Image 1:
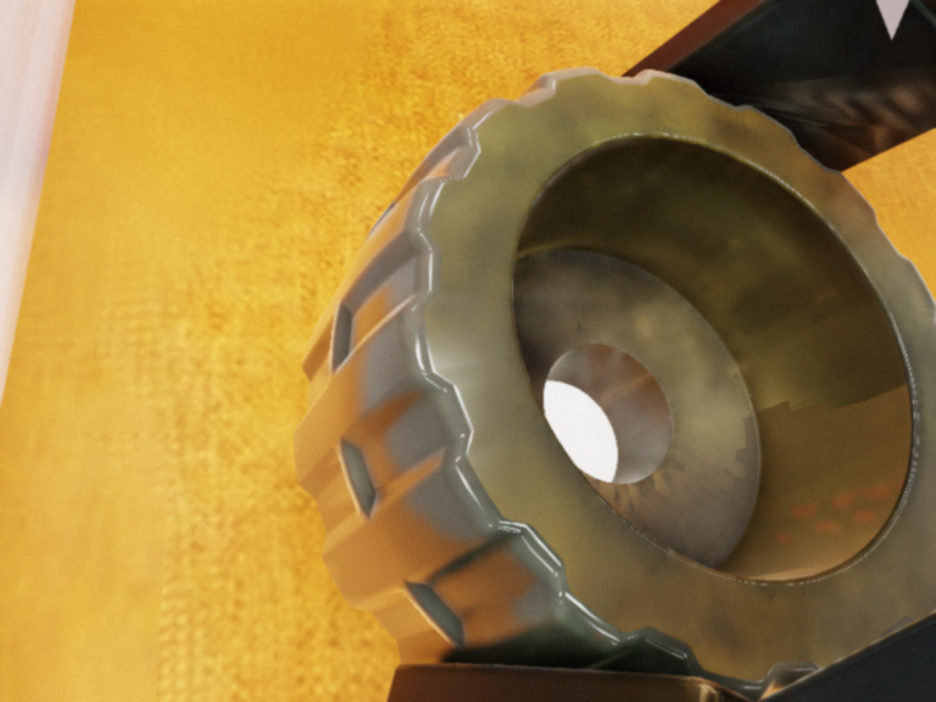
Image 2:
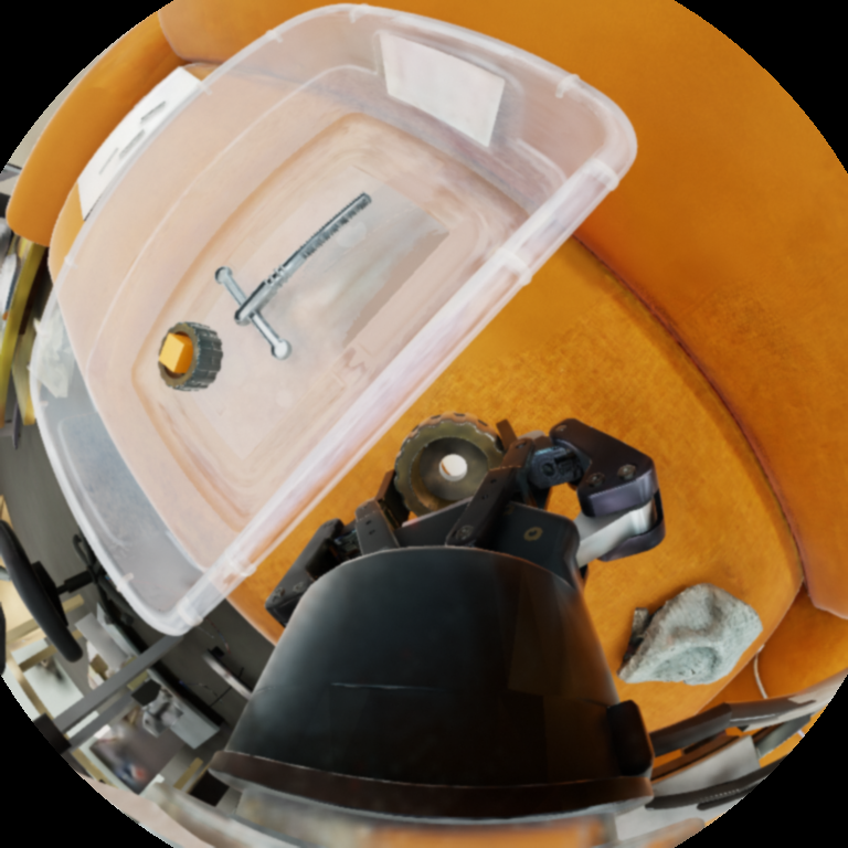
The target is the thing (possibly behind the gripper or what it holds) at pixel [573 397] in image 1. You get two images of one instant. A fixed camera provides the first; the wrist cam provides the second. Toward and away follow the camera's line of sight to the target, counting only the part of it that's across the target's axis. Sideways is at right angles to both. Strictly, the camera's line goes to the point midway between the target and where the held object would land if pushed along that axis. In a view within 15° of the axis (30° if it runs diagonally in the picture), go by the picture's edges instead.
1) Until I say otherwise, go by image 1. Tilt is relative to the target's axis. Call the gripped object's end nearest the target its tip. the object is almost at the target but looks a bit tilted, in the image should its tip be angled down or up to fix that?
its tip should be angled down.
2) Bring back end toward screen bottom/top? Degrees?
Toward screen top, 2°
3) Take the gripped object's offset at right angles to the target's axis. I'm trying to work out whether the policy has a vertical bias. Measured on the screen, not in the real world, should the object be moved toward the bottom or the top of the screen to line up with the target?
Top
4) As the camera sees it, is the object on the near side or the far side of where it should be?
the near side
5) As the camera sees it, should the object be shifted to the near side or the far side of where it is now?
the far side
